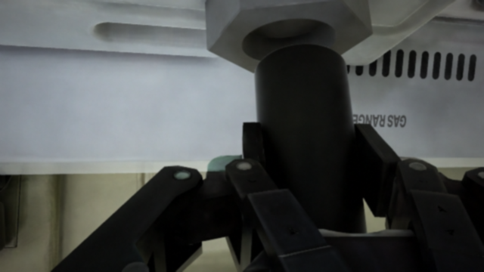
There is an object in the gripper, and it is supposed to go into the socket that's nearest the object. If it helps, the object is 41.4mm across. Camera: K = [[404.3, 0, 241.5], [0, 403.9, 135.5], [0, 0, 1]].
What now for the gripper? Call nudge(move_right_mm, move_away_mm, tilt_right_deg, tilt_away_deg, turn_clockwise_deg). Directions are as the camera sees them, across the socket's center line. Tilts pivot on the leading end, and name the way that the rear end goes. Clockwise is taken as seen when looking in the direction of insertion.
nudge(-3.7, 0.8, 1, 14, 0)
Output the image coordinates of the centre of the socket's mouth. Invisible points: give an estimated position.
(288, 43)
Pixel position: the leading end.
(299, 71)
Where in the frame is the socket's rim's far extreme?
(290, 61)
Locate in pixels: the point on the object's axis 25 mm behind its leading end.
(303, 119)
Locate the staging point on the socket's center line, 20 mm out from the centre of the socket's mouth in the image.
(292, 83)
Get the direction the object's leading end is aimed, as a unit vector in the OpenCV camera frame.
[-0.01, -0.89, 0.46]
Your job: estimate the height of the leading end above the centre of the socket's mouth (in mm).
14.9
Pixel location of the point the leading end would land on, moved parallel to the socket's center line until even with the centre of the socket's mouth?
(296, 41)
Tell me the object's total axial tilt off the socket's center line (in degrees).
14
